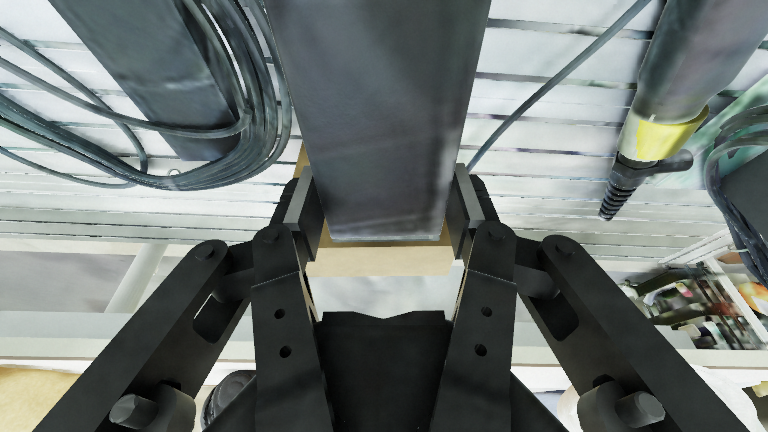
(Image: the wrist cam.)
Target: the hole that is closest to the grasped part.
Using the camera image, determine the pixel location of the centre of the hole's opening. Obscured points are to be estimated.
(385, 225)

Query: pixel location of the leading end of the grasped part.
(385, 222)

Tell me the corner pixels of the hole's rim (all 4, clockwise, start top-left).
(341, 212), (430, 210), (433, 238), (338, 240)

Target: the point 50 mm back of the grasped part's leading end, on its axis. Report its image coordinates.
(378, 139)

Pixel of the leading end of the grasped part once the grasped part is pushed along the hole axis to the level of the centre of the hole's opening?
(387, 246)

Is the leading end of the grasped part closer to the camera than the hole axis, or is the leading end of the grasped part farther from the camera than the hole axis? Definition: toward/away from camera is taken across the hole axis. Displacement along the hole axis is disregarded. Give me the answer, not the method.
Closer

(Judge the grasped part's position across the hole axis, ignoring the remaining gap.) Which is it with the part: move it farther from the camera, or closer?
Move it farther from the camera, 14.8 mm.

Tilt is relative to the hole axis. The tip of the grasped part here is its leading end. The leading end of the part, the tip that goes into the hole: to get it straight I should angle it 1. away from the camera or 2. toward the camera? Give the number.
1

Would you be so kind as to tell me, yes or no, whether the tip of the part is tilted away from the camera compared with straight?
No

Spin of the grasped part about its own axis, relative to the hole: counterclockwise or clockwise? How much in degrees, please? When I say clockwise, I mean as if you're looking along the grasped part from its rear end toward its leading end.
Counterclockwise, 1 degree

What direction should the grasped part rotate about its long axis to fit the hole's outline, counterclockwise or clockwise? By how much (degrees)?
Clockwise, 1 degree
